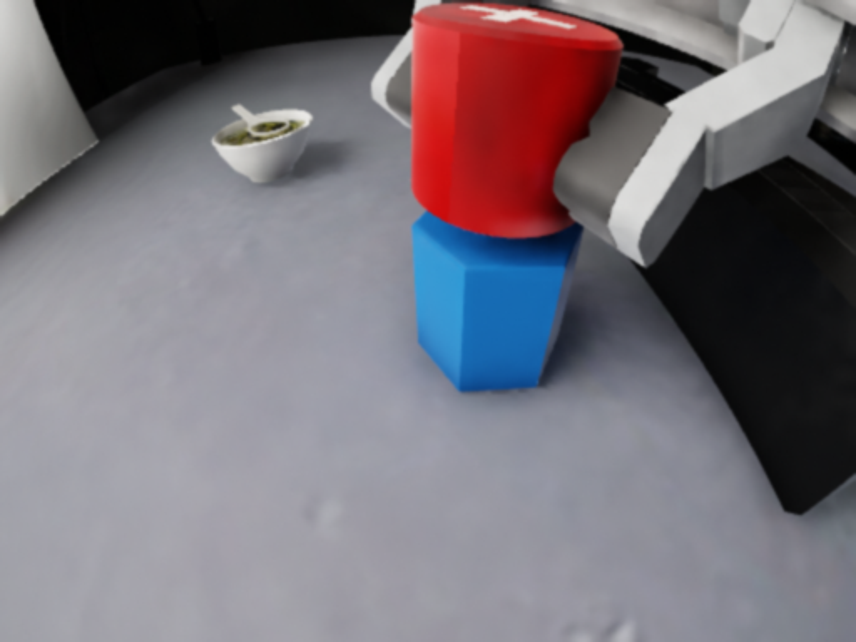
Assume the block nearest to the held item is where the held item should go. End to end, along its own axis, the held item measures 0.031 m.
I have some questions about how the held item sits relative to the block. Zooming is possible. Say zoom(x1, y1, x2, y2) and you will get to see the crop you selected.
zoom(300, 0, 730, 430)
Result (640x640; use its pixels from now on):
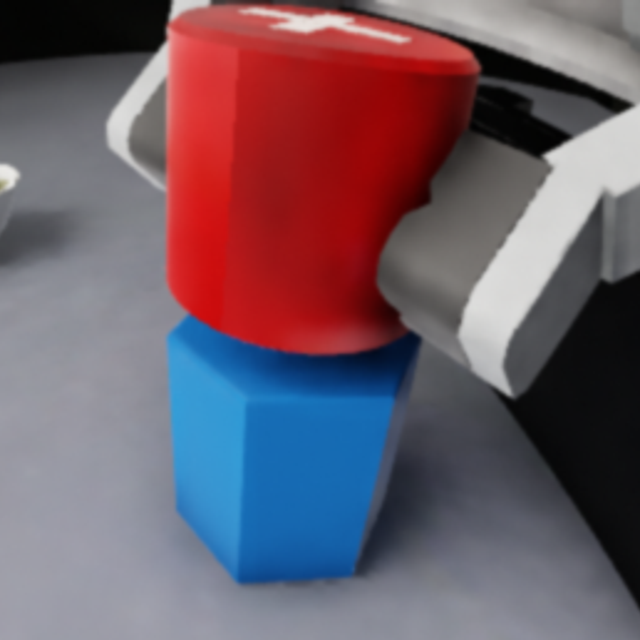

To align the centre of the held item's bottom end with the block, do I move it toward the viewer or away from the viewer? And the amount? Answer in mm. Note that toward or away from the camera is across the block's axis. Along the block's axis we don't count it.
Toward, 0.6 mm

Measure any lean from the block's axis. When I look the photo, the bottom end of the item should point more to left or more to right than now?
right

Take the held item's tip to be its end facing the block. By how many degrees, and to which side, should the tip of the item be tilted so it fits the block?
3.4° to the right

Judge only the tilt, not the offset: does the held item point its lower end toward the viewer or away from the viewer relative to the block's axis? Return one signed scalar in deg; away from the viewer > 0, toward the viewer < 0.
3.0
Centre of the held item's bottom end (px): (295, 281)
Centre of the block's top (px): (299, 327)
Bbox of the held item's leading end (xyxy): [166, 225, 420, 360]
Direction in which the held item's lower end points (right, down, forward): [-0.03, 0.67, 0.74]
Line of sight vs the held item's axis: 59.9°
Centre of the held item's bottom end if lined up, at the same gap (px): (303, 284)
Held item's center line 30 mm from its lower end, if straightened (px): (308, 28)
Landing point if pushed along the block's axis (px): (291, 324)
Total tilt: 4.5°
